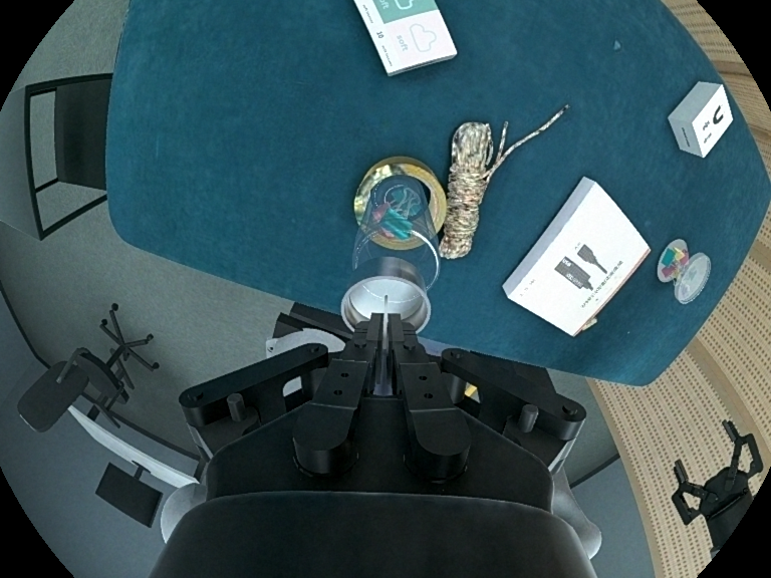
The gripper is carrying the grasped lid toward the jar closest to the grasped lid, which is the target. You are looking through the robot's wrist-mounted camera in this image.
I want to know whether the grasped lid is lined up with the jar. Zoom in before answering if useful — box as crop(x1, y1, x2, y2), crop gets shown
crop(300, 190, 500, 390)
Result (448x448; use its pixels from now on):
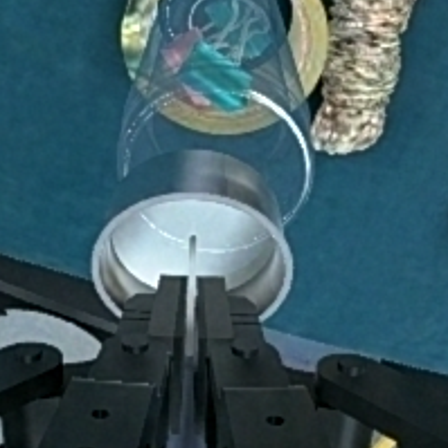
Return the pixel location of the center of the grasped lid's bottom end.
[193, 221]
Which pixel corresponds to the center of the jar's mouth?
[215, 175]
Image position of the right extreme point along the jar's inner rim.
[303, 180]
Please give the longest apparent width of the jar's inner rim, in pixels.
175 px
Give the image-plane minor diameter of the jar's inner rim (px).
152 px
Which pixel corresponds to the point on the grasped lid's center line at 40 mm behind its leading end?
[189, 329]
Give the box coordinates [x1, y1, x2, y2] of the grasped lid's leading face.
[108, 149, 279, 283]
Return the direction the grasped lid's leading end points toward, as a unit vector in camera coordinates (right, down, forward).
[0.02, -0.62, 0.78]
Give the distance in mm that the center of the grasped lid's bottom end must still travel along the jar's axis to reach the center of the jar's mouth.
25.9 mm
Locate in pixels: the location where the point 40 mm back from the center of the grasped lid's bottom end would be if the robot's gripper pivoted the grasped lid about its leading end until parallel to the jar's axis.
[186, 318]
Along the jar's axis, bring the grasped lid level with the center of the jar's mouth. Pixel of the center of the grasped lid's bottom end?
[197, 175]
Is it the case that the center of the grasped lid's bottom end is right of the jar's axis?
No
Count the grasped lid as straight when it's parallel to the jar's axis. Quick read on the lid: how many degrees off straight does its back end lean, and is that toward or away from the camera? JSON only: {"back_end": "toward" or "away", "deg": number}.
{"back_end": "away", "deg": 5}
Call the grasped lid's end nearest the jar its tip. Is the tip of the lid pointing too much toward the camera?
Yes
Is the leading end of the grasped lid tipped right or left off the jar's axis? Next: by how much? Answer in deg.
Left, 1°
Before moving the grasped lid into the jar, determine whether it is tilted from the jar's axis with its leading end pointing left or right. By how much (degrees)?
Left, 1°
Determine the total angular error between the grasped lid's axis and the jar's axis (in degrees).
5°
